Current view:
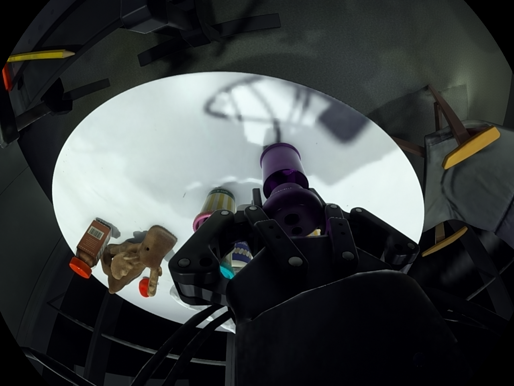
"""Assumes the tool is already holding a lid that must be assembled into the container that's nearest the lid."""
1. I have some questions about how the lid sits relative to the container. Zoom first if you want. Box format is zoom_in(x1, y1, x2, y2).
zoom_in(230, 150, 330, 250)
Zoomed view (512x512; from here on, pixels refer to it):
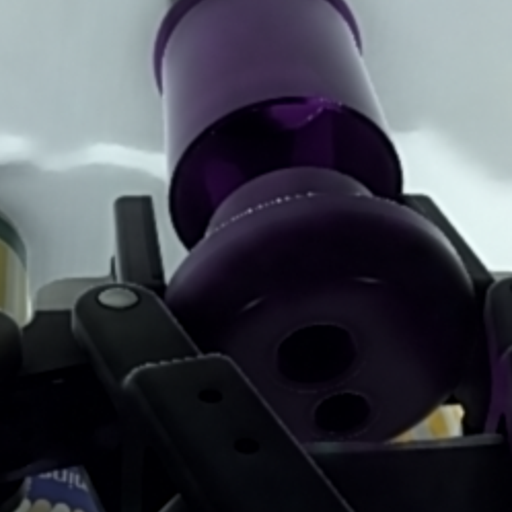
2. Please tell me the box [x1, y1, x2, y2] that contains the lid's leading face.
[204, 167, 384, 310]
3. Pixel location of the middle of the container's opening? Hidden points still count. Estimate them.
(287, 199)
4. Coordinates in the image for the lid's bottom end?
(295, 243)
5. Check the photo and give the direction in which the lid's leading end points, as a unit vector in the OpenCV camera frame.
[-0.03, -0.60, 0.80]
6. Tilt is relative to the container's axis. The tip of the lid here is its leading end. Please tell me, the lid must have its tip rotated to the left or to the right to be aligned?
To the right.
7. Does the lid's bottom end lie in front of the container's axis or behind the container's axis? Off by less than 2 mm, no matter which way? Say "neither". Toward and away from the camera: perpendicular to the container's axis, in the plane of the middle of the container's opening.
In front
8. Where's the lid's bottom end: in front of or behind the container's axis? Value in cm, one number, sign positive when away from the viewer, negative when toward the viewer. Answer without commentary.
-0.68
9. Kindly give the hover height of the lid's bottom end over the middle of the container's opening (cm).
2.03
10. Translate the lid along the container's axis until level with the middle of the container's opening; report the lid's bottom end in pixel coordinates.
(280, 169)
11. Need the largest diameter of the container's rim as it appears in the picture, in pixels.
221
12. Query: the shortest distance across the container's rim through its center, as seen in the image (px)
174
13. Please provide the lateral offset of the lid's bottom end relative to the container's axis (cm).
0.68
